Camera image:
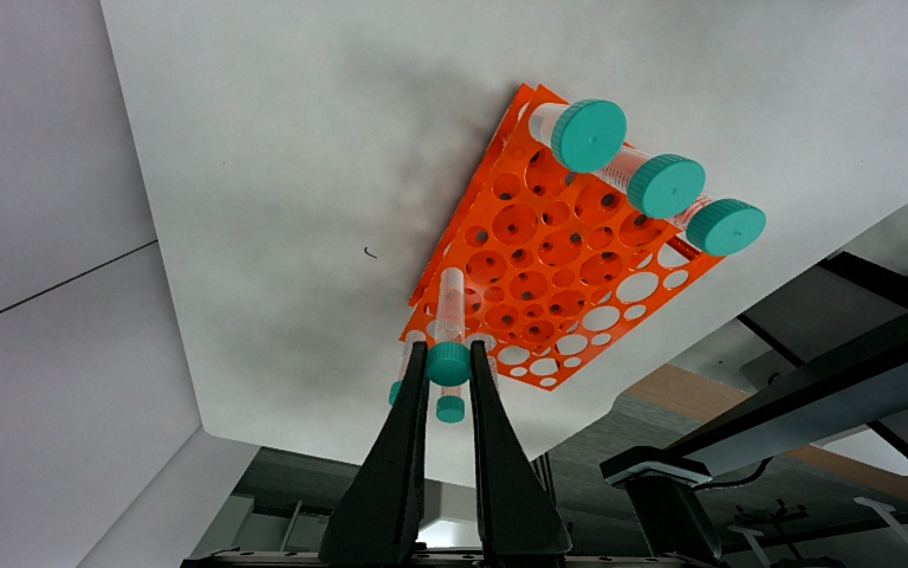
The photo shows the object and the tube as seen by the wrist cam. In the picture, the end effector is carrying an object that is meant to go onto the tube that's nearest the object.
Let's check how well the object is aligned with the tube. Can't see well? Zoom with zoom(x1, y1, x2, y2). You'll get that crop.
zoom(390, 290, 510, 410)
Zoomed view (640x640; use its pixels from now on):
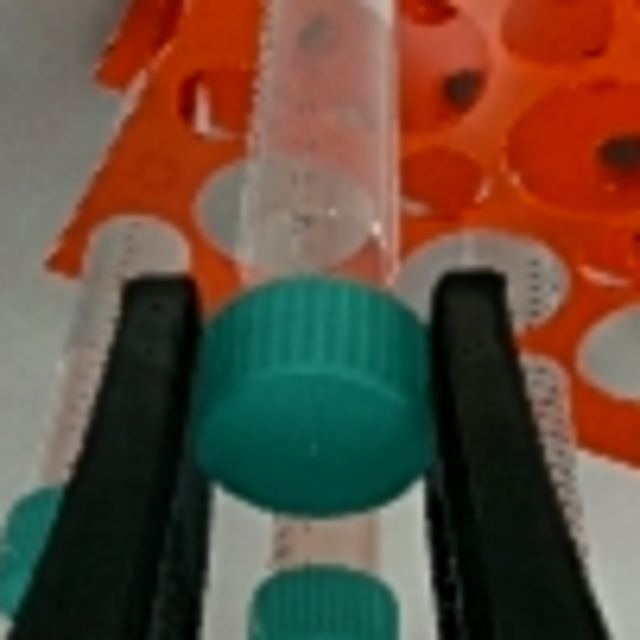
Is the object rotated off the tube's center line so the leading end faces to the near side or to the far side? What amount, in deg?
1° to the far side
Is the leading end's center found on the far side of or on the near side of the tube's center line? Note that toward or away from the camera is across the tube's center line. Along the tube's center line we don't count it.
near side
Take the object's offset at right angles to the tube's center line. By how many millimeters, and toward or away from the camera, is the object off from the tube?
5.6 mm toward the camera.
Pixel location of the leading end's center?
x=317, y=352
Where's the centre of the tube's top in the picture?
x=316, y=263
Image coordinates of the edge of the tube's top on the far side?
x=314, y=317
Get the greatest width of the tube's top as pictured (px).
161
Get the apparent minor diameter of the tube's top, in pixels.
109
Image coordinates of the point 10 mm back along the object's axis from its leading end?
x=312, y=446
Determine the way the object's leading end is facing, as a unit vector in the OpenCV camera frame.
[0.03, -0.59, 0.81]
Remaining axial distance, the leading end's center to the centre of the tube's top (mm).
15.7 mm
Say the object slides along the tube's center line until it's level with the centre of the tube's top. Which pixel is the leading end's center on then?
x=324, y=226
